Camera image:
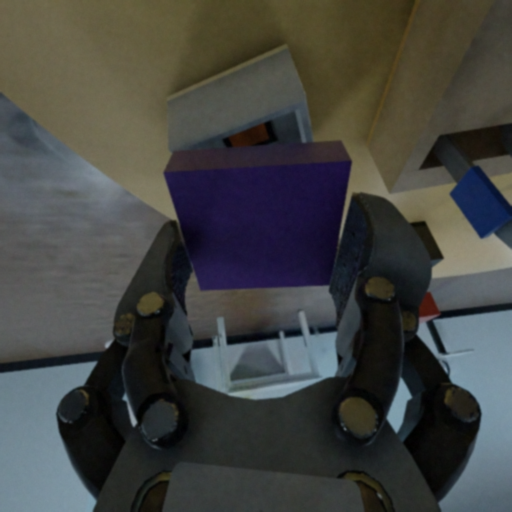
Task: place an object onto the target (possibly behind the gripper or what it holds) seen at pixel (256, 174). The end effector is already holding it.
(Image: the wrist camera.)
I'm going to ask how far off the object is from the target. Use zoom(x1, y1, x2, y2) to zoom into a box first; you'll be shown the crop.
zoom(110, 20, 420, 330)
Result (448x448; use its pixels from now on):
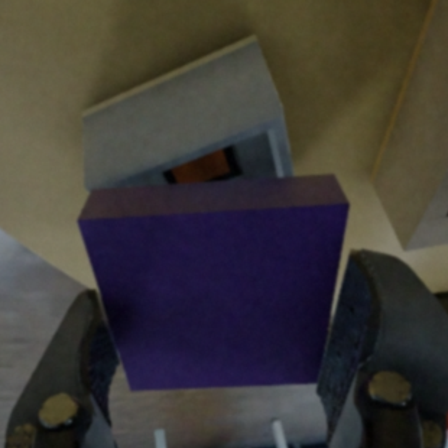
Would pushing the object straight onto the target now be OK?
Not yet. Tilt the object's rear end 6° to the right and 20° further from the camera, pivoting on its leading end. Twist it 16° anticlockwise, as seen from its rear end. Shift the object 2 mm to the right and 7 mm nearer to the camera. Then slide it straight on.
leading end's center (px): (218, 281)
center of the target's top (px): (211, 222)
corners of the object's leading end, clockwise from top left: (91, 188), (335, 173), (311, 348), (136, 356)
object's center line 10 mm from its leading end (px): (218, 300)
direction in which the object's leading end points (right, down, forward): [0.01, -0.69, 0.72]
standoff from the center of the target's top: 18 mm
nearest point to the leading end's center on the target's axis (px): (221, 266)
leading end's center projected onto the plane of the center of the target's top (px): (209, 238)
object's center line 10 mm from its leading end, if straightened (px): (223, 307)
